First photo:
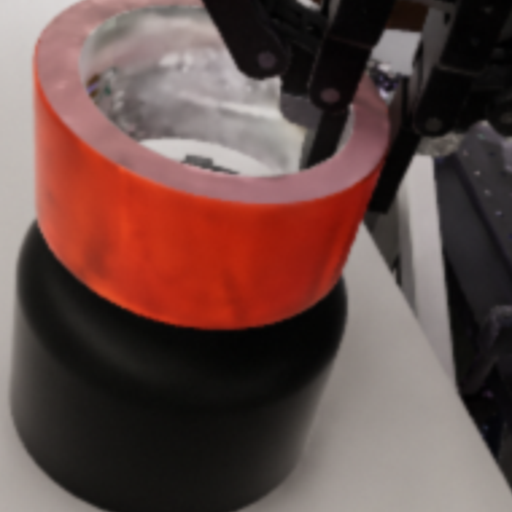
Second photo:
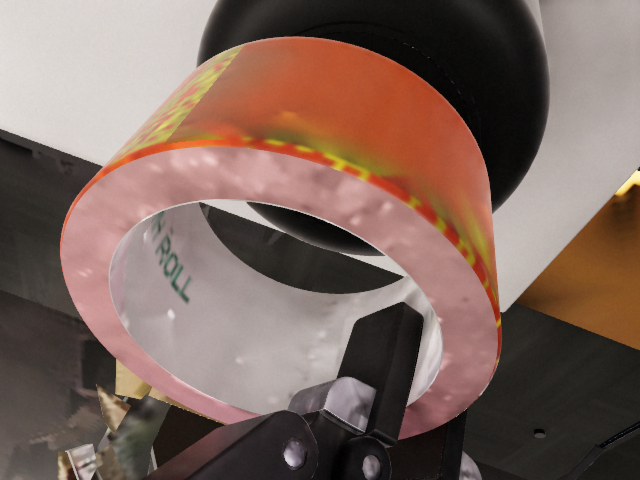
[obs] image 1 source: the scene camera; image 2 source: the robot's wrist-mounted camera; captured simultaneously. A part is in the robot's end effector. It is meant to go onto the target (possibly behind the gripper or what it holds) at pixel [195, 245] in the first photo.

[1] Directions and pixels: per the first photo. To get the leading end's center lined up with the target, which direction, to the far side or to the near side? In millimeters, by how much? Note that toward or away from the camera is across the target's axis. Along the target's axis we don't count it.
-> far side, 9.8 mm
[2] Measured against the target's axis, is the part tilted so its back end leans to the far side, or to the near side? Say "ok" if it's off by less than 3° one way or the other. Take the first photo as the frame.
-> ok
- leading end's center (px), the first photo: (198, 214)
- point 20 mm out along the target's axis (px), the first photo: (203, 202)
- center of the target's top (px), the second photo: (351, 146)
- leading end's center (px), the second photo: (315, 205)
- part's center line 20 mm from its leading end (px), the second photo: (299, 250)
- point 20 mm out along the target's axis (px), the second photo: (340, 182)
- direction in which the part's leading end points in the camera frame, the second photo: [0.20, -0.65, 0.73]
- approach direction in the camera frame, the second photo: [0.20, -0.66, 0.73]
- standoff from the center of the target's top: 23.2 mm
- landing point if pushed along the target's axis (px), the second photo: (329, 162)
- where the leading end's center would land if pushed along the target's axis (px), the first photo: (189, 264)
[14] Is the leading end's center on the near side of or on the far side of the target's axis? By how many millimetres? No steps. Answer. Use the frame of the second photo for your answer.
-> far side, 8.4 mm
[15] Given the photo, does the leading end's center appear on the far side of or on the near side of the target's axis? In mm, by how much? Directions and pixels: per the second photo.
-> far side, 8.4 mm
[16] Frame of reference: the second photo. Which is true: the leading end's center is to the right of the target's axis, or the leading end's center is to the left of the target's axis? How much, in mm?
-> left, 5.1 mm
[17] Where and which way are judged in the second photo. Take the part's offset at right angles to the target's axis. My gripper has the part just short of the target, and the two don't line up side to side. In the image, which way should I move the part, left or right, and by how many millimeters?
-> Right, 5.1 mm
